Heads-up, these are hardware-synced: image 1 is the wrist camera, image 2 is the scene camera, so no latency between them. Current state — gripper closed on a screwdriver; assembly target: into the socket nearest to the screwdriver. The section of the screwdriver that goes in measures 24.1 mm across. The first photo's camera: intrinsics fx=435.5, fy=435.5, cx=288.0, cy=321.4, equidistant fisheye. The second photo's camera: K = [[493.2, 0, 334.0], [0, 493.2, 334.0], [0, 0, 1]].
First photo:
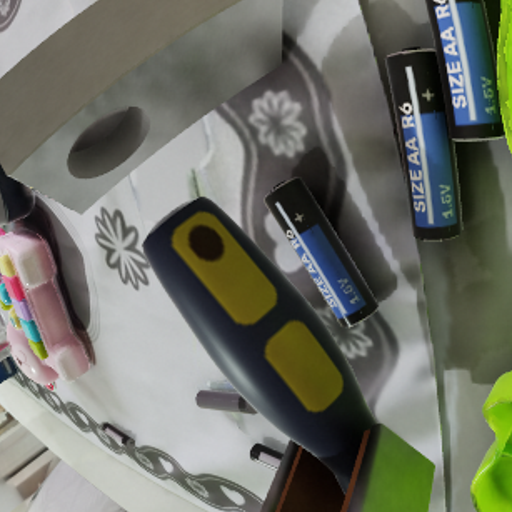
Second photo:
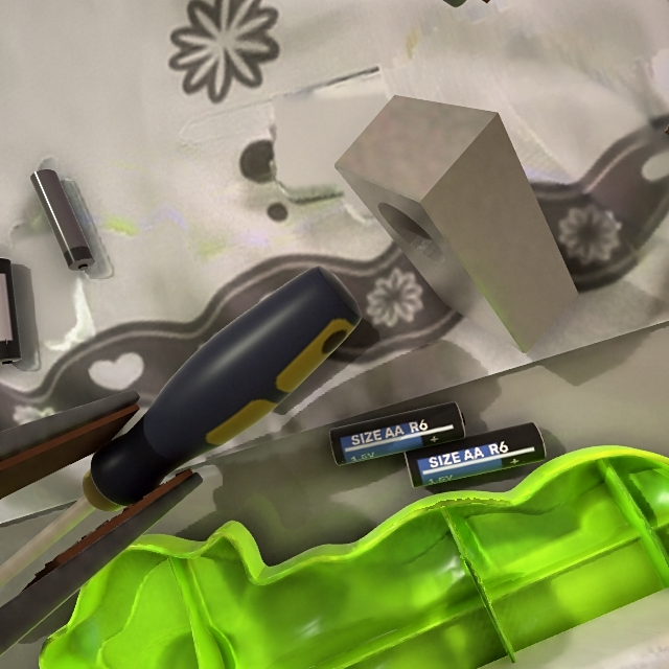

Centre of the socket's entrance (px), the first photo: (109, 144)
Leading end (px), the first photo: (169, 216)
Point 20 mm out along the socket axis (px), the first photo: (151, 199)
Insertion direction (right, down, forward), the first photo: [-0.62, -0.78, -0.01]
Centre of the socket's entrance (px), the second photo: (410, 233)
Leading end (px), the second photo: (344, 288)
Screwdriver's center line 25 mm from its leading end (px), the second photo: (282, 340)
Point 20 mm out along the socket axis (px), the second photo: (364, 285)
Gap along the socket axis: 23.9 mm
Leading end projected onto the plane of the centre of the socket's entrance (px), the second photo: (397, 227)
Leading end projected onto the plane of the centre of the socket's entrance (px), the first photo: (120, 152)
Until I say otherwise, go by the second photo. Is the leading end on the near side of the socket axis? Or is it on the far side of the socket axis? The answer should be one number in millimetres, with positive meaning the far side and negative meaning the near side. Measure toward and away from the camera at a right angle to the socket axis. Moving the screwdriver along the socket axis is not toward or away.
5.6
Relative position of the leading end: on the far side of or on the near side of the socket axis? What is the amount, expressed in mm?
Far side, 5.6 mm
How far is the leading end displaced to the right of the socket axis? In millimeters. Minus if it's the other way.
-4.0
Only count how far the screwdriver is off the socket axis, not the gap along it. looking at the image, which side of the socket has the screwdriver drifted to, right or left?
left
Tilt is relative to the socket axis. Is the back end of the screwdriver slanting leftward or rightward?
It slants leftward.
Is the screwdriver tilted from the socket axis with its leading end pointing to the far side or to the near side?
Near side
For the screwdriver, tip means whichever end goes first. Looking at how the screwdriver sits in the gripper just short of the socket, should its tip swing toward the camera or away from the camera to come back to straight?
Its tip should swing 10° away from the camera.
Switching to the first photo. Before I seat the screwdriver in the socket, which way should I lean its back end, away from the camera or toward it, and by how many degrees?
Toward the camera, by 13 degrees.
